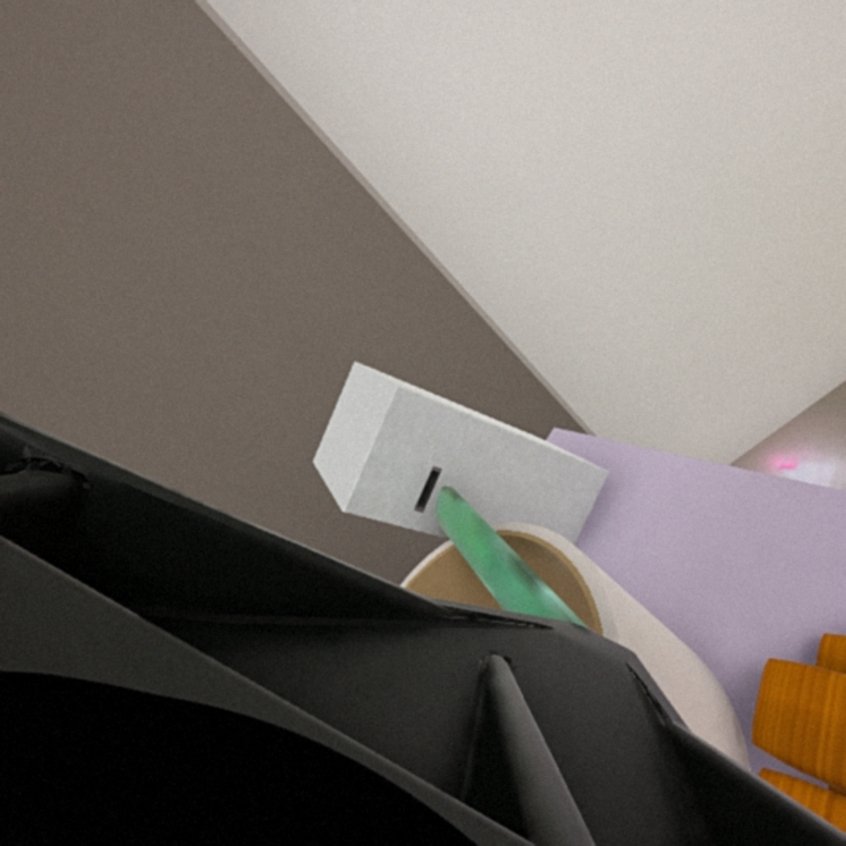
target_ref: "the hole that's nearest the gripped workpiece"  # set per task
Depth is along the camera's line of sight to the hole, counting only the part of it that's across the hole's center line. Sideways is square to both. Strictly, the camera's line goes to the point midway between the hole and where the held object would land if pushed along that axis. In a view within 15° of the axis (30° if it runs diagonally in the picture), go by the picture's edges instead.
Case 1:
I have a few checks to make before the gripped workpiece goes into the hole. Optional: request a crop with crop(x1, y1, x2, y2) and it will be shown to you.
crop(370, 450, 520, 600)
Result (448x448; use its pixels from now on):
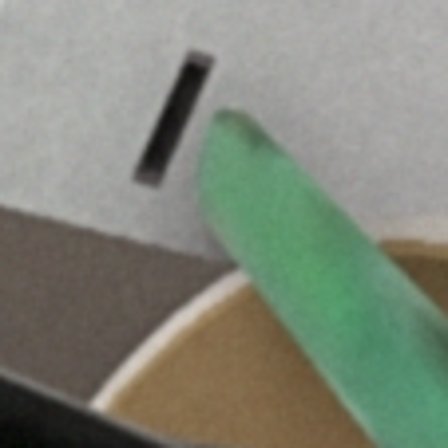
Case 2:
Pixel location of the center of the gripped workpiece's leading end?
[210, 148]
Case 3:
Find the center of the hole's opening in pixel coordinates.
[173, 119]
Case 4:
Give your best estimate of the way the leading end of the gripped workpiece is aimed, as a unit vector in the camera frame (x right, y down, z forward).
[-0.29, -0.24, 0.93]
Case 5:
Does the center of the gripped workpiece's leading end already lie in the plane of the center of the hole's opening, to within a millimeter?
no
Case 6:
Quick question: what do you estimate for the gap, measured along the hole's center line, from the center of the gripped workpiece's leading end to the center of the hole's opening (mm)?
9
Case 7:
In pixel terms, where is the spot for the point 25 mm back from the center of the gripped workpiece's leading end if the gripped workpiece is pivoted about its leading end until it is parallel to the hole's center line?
[317, 248]
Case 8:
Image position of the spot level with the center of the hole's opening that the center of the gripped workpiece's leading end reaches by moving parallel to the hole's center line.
[177, 118]
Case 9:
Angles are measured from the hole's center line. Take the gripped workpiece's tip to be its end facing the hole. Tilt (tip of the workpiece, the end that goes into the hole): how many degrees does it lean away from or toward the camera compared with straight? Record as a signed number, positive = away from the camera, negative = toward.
5°
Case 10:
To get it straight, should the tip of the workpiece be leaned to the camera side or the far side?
Lean it 5° to the camera side.
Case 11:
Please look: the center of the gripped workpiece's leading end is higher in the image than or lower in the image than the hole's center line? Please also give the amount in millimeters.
0 mm
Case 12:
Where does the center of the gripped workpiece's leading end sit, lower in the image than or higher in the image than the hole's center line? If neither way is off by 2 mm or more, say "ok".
ok
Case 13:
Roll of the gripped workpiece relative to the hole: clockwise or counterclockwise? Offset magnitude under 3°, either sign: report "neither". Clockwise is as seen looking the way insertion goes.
counterclockwise
